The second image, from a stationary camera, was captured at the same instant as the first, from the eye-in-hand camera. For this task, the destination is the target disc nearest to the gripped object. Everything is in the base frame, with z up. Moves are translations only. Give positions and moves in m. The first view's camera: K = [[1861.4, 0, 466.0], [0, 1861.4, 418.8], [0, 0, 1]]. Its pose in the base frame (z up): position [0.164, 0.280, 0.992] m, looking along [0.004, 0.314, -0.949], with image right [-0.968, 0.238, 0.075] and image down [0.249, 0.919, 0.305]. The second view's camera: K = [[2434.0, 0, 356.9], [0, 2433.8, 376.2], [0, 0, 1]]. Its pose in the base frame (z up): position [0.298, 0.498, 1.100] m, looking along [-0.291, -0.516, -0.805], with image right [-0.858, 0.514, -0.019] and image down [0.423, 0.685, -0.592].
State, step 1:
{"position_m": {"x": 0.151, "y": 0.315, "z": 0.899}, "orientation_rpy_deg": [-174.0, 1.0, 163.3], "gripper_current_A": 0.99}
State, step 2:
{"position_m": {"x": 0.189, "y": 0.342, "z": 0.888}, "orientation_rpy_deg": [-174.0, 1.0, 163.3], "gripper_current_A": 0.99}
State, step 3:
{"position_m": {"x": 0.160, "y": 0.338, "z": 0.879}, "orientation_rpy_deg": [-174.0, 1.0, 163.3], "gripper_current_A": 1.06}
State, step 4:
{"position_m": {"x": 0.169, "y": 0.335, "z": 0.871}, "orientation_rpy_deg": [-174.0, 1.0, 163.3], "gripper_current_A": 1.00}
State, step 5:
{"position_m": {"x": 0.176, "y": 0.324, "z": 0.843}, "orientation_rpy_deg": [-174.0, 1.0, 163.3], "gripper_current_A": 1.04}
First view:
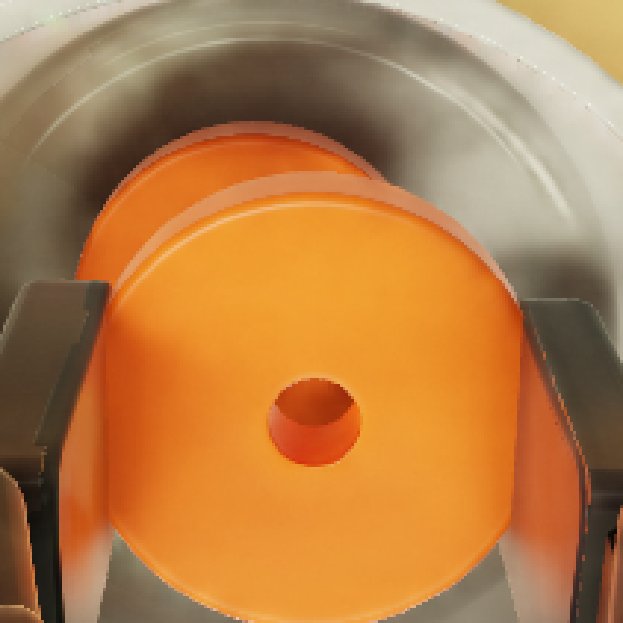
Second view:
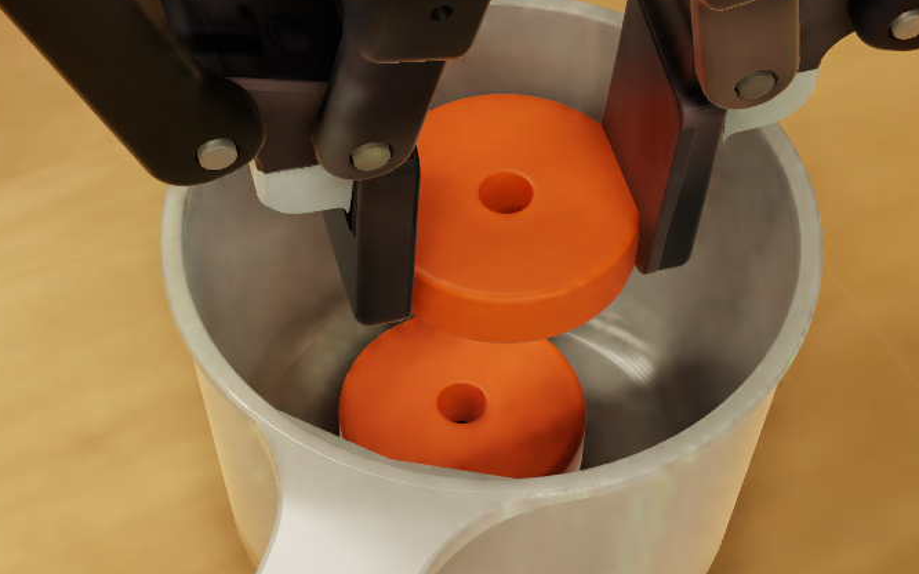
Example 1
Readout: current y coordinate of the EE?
0.324

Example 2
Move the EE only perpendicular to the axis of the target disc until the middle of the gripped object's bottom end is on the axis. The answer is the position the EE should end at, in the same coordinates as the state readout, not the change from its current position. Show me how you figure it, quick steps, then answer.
Now at {"x": 0.176, "y": 0.324, "z": 0.843}
Move by {"x": 0.007, "y": 0.001, "z": 0.000}
x: 0.176 + 0.007 = 0.183
y: 0.324 + 0.001 = 0.325
z: 0.843 + 0.000 = 0.843
Answer: {"x": 0.183, "y": 0.325, "z": 0.843}

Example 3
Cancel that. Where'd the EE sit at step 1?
{"x": 0.151, "y": 0.315, "z": 0.899}
